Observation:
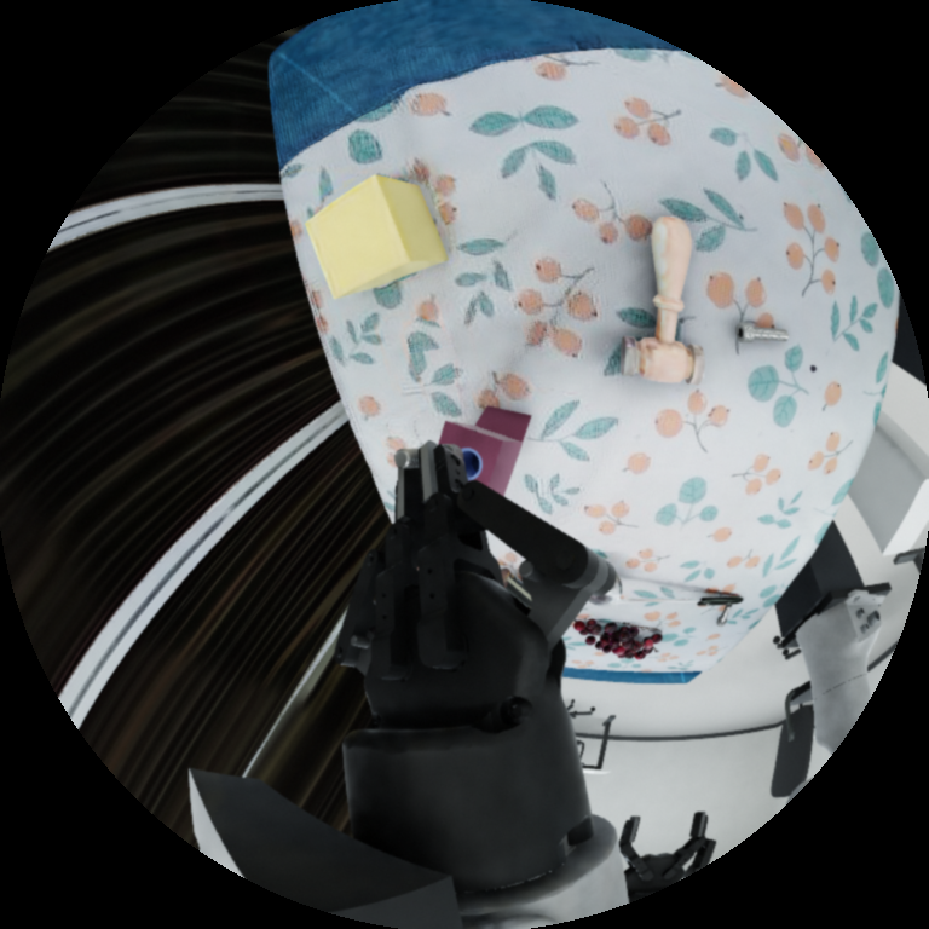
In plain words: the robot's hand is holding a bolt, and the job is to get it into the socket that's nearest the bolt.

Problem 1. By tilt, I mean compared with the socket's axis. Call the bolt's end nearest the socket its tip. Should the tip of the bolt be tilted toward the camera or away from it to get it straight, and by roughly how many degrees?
Away from the camera, 5.0°

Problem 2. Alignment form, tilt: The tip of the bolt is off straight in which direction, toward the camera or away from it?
The tip is off straight by 5.0° toward the camera.

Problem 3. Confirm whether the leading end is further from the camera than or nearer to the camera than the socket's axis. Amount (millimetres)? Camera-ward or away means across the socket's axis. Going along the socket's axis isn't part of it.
2.1 mm further
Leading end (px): (453, 457)
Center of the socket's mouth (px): (466, 464)
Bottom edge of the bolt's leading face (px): (454, 470)
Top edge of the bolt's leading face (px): (451, 444)
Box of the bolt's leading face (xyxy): [441, 444, 464, 470]
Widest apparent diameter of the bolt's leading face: 26 px
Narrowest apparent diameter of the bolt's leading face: 23 px
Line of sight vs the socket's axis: 23.1 deg
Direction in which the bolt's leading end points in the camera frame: [0.48, -0.03, 0.88]
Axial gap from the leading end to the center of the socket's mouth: 15.2 mm
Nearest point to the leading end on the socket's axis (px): (457, 465)
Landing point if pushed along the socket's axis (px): (463, 456)
